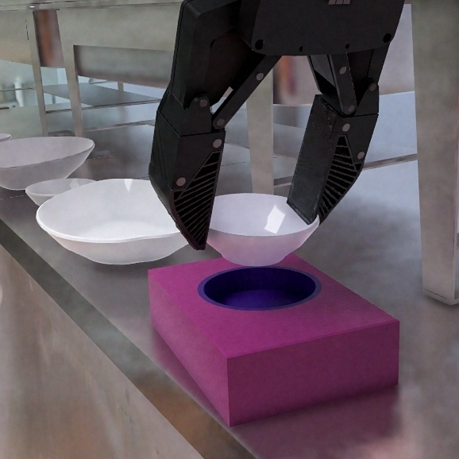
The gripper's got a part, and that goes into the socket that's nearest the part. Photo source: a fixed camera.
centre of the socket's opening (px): [259, 286]
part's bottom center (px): [253, 253]
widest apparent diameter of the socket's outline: 112 px
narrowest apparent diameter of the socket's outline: 40 px
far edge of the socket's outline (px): [258, 267]
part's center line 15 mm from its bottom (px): [254, 228]
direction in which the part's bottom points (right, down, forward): [-0.03, 0.94, 0.34]
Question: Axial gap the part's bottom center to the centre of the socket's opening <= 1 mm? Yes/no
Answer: no
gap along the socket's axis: 19 mm
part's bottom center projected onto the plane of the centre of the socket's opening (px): [254, 285]
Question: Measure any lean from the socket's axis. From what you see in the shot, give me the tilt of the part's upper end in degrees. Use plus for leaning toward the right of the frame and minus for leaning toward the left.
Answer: 4°
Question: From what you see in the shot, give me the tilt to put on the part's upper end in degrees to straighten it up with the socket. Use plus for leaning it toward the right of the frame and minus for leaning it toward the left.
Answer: -4°
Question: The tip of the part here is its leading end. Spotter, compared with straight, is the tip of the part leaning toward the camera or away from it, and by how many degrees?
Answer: Away from the camera, 4°
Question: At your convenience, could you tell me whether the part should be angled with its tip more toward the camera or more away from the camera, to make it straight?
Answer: Toward
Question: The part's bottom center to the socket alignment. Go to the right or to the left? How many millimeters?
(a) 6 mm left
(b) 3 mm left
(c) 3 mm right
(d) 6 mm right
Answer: c
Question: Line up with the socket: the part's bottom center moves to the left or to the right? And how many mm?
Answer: 3 mm right
